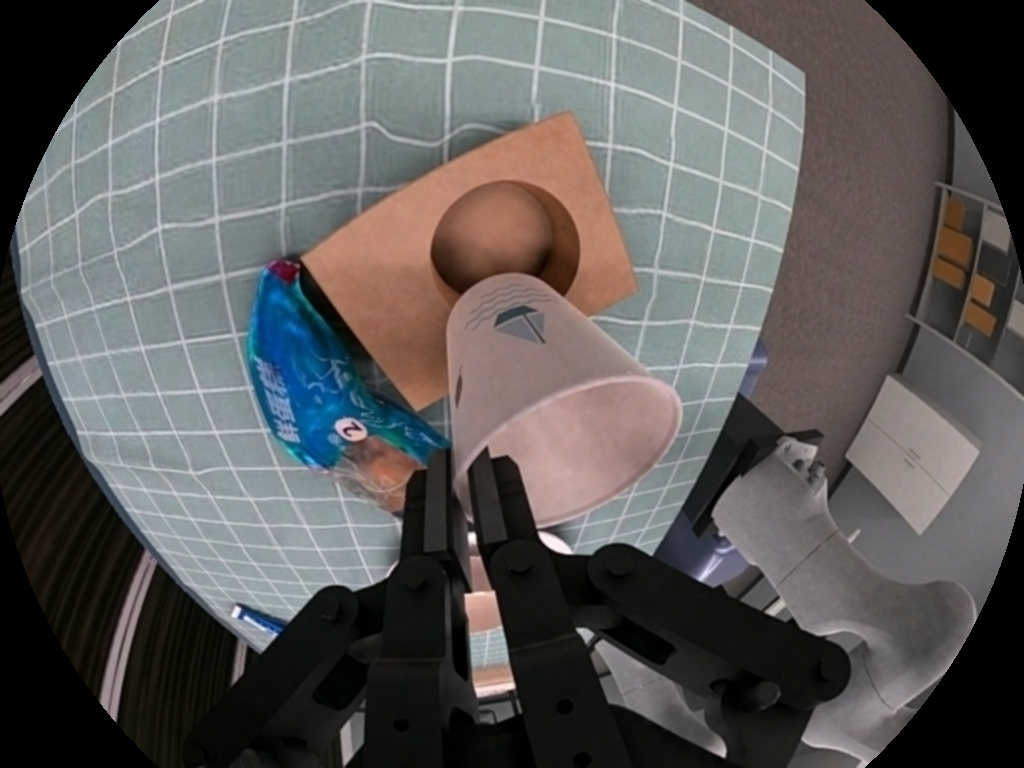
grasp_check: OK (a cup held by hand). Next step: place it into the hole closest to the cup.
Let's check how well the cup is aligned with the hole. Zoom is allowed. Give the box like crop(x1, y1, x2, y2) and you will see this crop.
crop(250, 50, 690, 490)
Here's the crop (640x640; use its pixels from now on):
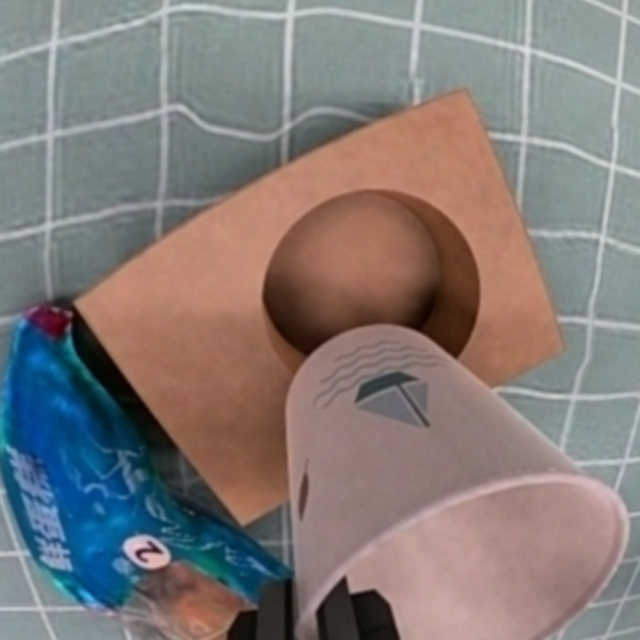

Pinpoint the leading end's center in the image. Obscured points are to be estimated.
(369, 399)

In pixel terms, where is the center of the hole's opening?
(375, 300)

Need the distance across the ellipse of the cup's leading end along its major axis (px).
168

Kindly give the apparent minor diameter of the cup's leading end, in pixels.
134

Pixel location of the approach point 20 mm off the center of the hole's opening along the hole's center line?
(392, 315)

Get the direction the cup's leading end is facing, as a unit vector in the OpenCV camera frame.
[-0.29, -0.66, 0.69]

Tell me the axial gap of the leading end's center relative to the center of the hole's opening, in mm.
6.5

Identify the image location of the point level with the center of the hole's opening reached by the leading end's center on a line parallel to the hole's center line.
(365, 391)

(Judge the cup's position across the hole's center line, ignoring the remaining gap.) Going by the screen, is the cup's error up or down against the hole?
The error is down on the screen.

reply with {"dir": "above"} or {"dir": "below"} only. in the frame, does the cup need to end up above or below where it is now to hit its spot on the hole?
{"dir": "above"}

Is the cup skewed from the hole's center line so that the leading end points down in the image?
no

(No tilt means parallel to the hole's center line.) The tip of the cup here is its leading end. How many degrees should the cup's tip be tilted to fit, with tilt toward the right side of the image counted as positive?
4°

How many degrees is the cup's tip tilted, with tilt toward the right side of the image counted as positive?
-4°

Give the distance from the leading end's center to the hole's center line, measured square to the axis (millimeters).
29.0
